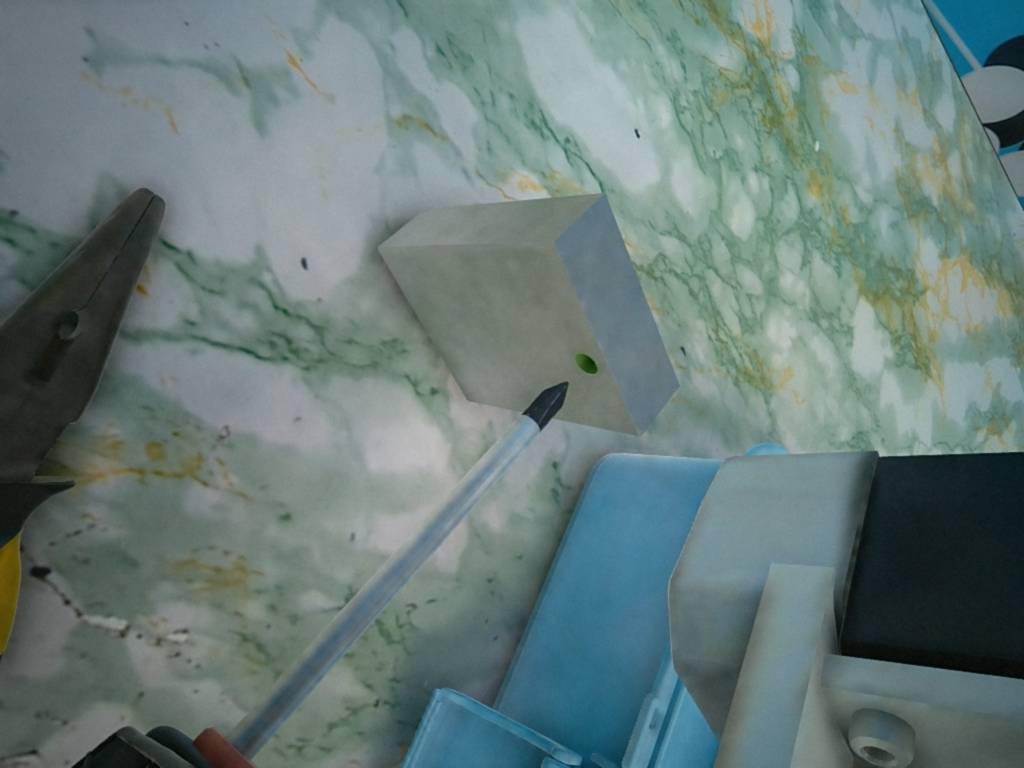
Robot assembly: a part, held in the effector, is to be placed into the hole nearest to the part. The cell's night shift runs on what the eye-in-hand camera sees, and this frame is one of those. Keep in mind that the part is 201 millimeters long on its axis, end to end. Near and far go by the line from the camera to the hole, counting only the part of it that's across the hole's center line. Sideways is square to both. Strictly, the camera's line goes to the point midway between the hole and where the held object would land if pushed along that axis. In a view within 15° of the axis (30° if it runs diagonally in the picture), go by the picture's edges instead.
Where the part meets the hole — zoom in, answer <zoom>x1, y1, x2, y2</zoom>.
<zoom>460, 290, 610, 440</zoom>
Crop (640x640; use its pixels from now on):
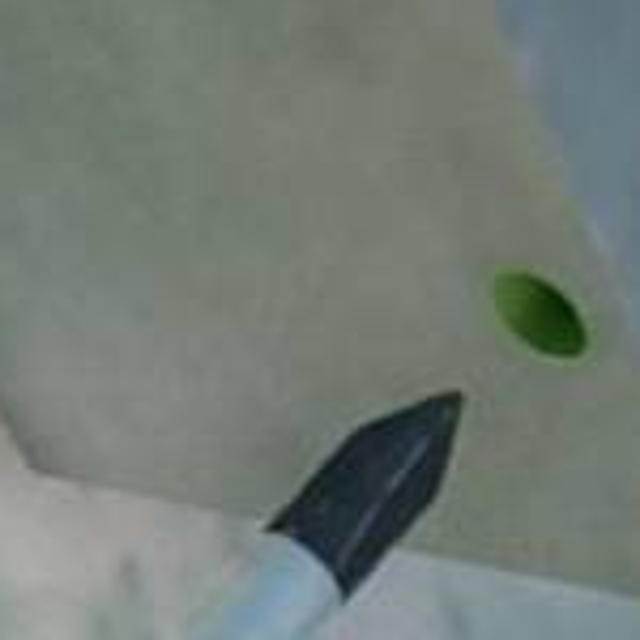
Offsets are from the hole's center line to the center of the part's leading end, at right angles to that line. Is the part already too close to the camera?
Yes
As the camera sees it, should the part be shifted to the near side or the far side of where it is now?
the far side
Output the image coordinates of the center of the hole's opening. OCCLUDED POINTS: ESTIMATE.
[538, 315]
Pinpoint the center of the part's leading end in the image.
[457, 396]
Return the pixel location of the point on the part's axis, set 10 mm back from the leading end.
[352, 512]
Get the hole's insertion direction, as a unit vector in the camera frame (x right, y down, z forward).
[0.60, -0.65, 0.47]
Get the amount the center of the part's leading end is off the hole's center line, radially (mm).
7.4 mm
